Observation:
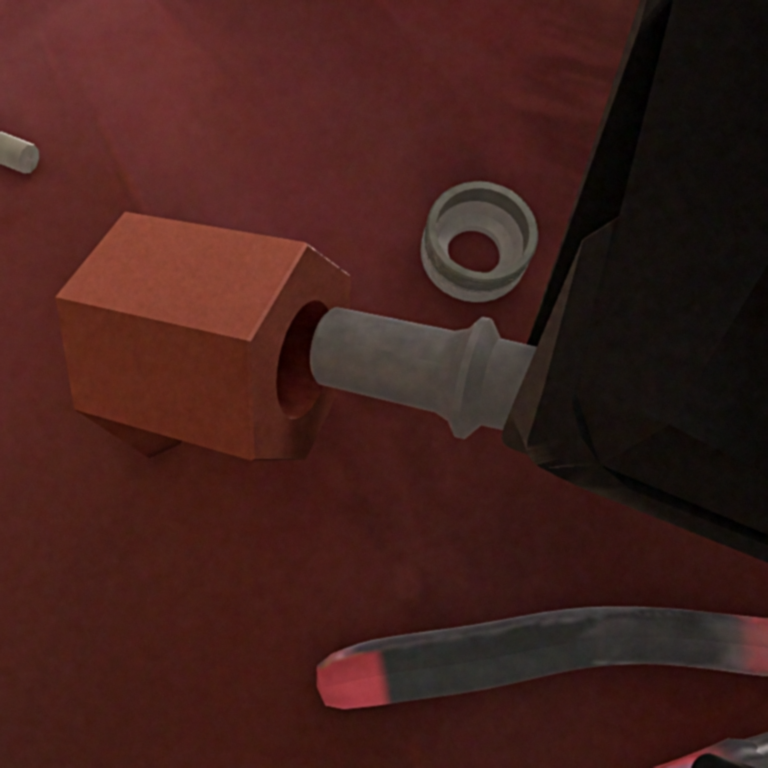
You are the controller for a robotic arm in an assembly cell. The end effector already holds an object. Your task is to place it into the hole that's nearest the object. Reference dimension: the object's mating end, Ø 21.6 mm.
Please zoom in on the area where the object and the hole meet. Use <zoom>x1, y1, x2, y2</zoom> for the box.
<zoom>230, 140, 590, 500</zoom>
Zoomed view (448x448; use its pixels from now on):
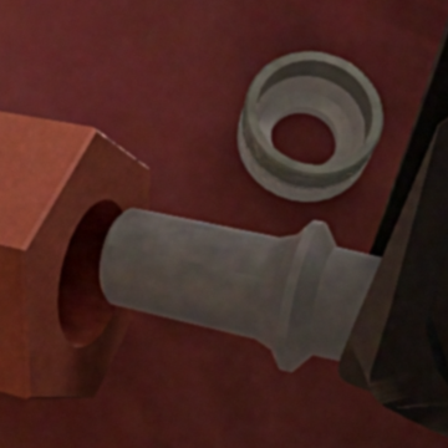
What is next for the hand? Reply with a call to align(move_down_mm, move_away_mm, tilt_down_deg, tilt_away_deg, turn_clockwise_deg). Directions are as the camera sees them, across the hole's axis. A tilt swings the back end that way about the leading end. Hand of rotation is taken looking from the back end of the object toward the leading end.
align(3.8, -3.3, 0, -1, 0)
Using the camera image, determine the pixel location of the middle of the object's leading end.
[119, 255]
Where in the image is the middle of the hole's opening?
[95, 273]
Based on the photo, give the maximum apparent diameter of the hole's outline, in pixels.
151 px
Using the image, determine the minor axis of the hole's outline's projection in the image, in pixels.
64 px
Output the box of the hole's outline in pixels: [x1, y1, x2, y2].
[57, 199, 128, 346]
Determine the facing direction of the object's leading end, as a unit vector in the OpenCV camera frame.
[-0.93, -0.22, 0.30]
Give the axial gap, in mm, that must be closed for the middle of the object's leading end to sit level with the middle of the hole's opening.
1.9 mm
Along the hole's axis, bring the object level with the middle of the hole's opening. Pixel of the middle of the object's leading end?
[108, 253]
